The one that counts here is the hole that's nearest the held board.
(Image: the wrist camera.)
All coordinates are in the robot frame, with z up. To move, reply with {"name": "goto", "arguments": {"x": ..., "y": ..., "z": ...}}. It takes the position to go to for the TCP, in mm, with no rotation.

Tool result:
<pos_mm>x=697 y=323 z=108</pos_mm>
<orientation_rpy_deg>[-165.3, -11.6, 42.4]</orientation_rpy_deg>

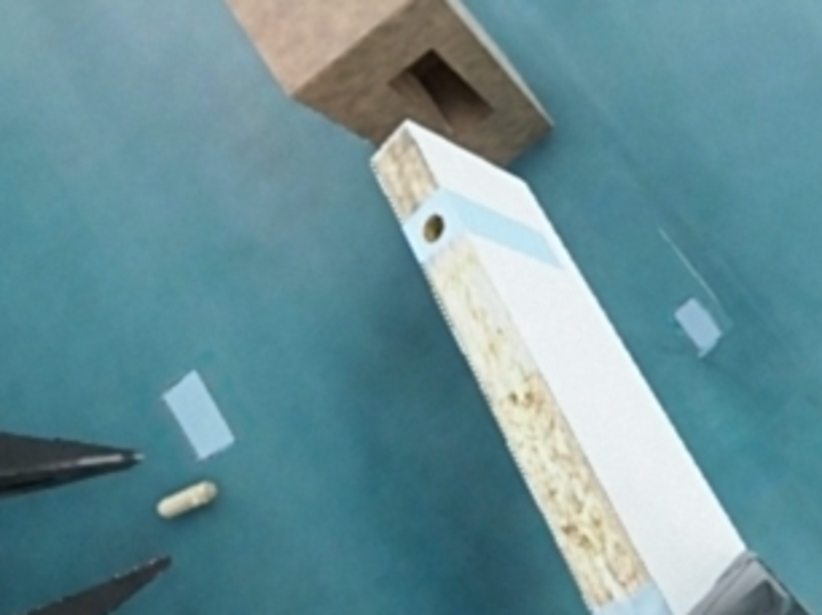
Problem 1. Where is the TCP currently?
x=697 y=323 z=108

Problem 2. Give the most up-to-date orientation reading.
[-165.3, -11.6, 42.4]
